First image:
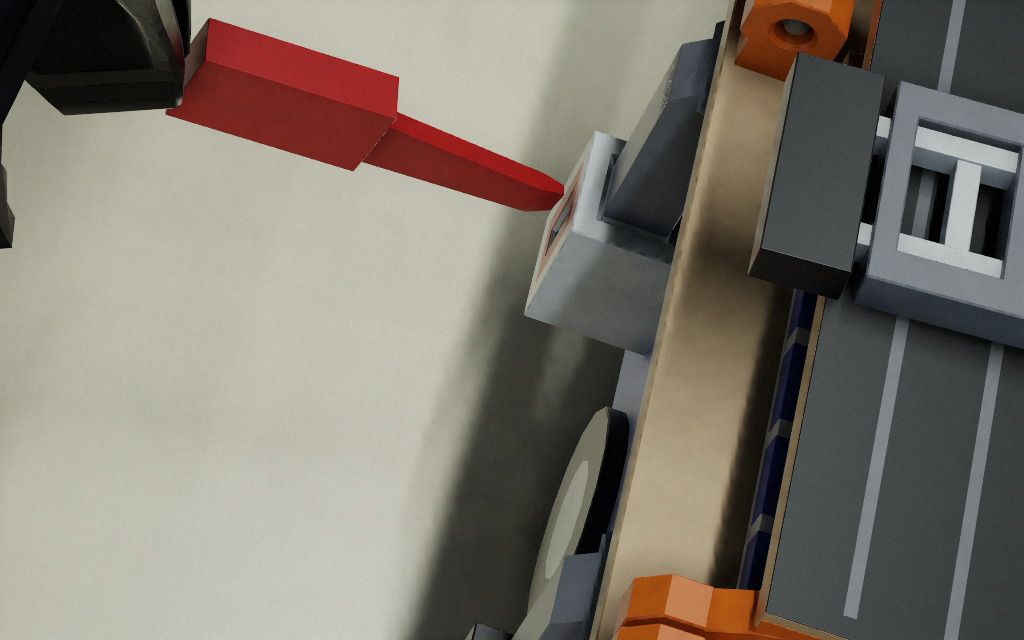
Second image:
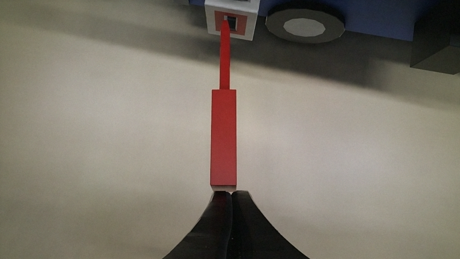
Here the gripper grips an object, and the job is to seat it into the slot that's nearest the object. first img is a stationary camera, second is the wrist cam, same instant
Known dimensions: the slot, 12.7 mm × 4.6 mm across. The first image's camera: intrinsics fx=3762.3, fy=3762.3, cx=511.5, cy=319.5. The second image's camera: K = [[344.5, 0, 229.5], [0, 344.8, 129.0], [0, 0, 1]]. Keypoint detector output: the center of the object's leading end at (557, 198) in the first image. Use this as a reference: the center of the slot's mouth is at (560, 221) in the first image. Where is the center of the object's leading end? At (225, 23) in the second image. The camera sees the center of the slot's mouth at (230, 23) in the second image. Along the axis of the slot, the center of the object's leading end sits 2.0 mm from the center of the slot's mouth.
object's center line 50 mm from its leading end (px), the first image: (295, 118)
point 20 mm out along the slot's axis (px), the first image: (452, 185)
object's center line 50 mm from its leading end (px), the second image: (224, 134)
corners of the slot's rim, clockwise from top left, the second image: (225, 16), (236, 18), (235, 30), (224, 28)
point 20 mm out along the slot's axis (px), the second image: (222, 66)
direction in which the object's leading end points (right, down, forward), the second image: [0.00, -0.96, 0.30]
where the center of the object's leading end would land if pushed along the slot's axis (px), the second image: (226, 19)
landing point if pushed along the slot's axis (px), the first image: (568, 202)
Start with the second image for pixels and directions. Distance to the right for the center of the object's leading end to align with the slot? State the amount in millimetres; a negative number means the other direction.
2.2
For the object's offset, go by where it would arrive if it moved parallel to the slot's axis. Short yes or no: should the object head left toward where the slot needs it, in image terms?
No
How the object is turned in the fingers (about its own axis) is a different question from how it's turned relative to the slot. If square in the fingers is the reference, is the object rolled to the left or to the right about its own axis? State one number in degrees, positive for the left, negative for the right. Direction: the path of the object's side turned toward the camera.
1.0
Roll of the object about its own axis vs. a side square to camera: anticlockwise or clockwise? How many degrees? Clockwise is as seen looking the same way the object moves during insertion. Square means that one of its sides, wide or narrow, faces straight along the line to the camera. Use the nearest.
anticlockwise, 1.5 degrees
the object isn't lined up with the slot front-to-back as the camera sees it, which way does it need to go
back, away from the camera
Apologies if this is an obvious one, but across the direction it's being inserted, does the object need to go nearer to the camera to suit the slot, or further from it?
further
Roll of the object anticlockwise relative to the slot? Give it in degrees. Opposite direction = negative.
2.8
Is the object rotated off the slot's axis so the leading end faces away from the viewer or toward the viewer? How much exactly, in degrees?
away, 11.8 degrees
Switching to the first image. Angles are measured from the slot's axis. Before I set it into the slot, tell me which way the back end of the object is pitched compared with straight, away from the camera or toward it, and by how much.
Toward the camera by 14.7°
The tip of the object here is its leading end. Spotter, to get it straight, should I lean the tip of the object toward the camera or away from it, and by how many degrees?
Toward the camera, 14.7°
